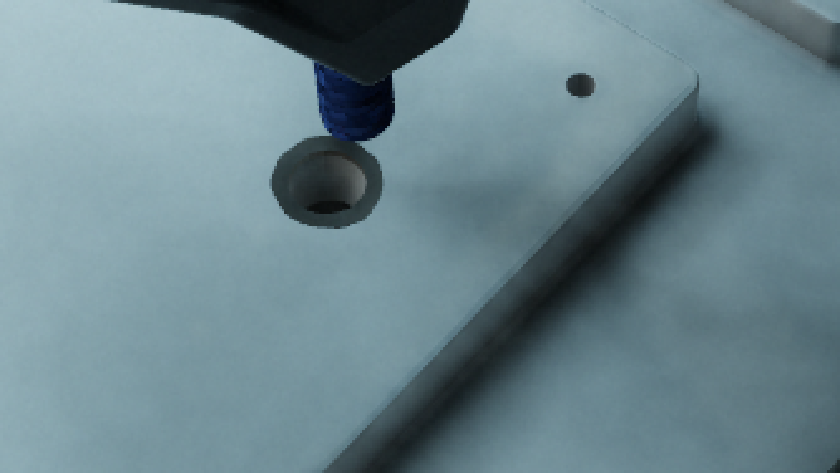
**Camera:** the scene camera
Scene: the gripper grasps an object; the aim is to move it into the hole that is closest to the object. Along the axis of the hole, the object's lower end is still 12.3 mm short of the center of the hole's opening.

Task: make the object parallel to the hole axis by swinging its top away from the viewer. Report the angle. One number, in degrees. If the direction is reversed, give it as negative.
1.6
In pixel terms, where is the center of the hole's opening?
x=327, y=182
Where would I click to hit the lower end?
x=357, y=111
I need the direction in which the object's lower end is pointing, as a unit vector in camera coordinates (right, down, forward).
[0.11, 0.54, 0.83]
